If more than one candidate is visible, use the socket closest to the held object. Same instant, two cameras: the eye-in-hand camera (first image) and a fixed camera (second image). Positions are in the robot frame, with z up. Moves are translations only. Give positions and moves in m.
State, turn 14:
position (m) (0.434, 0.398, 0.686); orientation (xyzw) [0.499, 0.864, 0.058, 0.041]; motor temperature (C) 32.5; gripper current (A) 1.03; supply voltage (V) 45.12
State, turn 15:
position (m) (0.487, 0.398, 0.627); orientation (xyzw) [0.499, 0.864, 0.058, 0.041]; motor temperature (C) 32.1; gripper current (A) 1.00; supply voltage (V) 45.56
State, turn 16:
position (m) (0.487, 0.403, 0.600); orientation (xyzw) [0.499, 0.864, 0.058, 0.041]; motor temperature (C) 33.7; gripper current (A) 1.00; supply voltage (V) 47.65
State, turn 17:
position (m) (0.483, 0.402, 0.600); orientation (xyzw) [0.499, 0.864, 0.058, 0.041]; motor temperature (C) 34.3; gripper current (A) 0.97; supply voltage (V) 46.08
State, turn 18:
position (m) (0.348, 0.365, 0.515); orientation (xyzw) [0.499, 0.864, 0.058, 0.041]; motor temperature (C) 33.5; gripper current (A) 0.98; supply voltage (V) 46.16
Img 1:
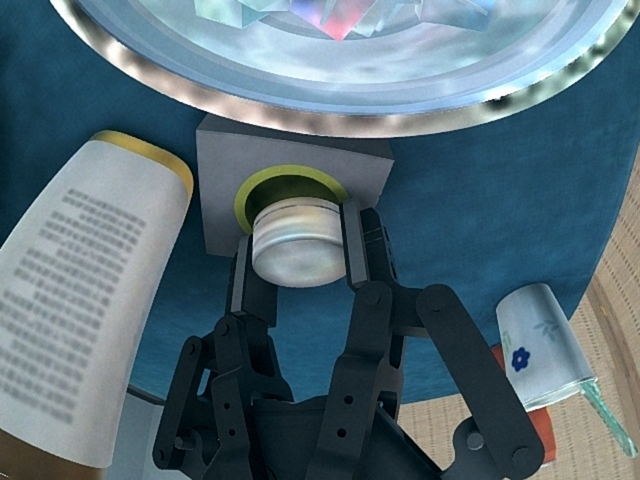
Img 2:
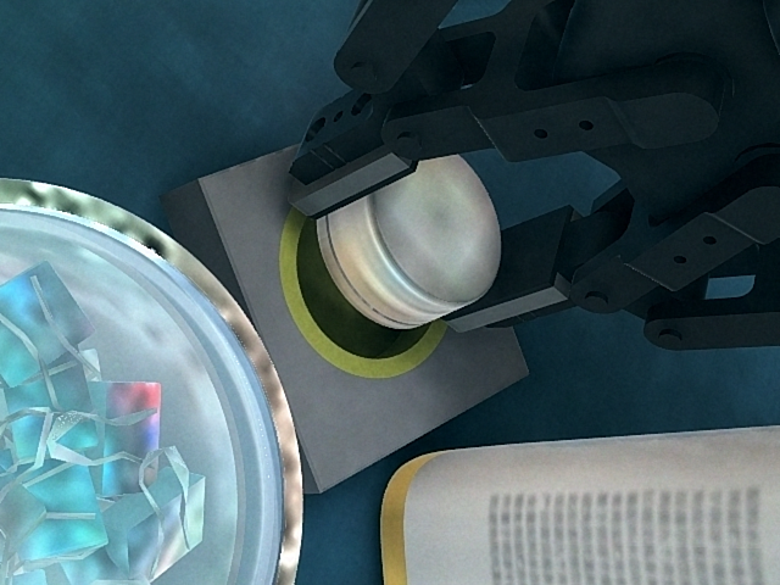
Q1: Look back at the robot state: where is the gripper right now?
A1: (0.348, 0.365, 0.515)
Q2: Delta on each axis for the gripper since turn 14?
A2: (-0.086, -0.033, -0.171)
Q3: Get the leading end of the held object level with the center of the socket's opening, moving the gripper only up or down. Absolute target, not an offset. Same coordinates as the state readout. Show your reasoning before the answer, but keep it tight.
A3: Now at (0.348, 0.365, 0.515)
Move by (0.000, 0.000, -0.005)
x: 0.348 + 0.000 = 0.348
y: 0.365 + 0.000 = 0.365
z: 0.515 - 0.005 = 0.510
Answer: (0.348, 0.365, 0.510)
